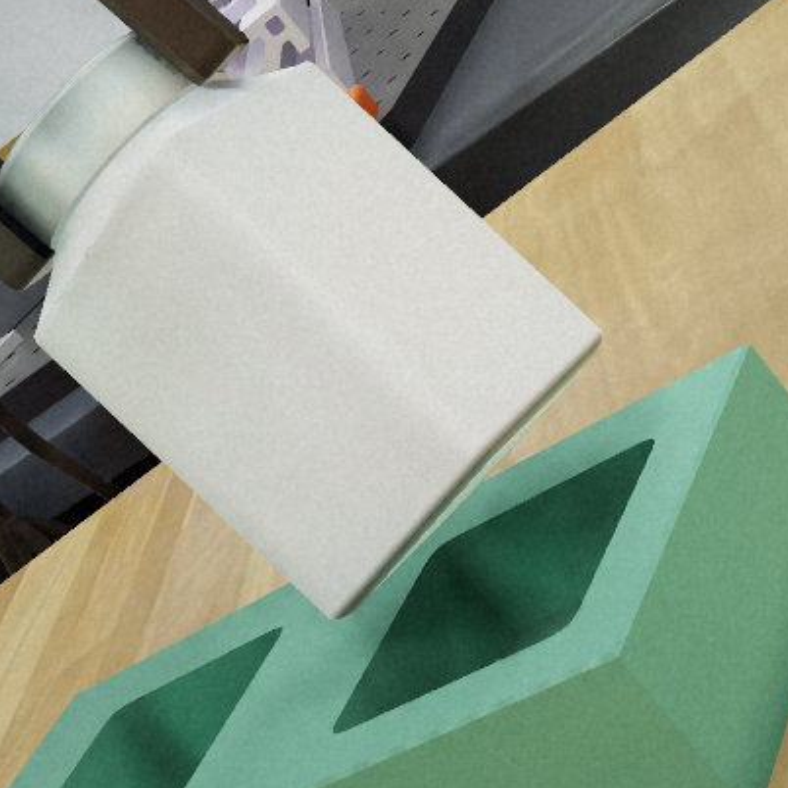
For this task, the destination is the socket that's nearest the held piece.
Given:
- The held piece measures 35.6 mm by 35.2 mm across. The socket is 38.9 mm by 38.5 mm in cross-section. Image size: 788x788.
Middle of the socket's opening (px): (495, 583)
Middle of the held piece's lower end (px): (476, 481)
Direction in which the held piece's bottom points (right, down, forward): [0.73, 0.68, -0.04]
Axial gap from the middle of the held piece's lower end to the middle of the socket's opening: 1.04 cm
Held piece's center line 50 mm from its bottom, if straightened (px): (205, 159)
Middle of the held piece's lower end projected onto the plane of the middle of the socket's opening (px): (529, 544)
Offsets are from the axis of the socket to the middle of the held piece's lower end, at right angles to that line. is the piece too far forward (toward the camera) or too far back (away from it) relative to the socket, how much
too far back, 2.8 mm
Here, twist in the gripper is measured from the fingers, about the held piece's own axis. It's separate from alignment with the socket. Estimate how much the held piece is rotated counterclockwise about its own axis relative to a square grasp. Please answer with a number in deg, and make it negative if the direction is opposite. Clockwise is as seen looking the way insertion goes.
-28
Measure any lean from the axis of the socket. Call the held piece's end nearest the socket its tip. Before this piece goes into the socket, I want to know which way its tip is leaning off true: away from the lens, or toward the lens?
Toward the lens
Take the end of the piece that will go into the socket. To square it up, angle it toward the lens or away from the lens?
Away from the lens
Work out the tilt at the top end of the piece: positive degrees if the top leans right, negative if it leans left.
-7°
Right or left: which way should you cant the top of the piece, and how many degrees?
Right, 7 degrees
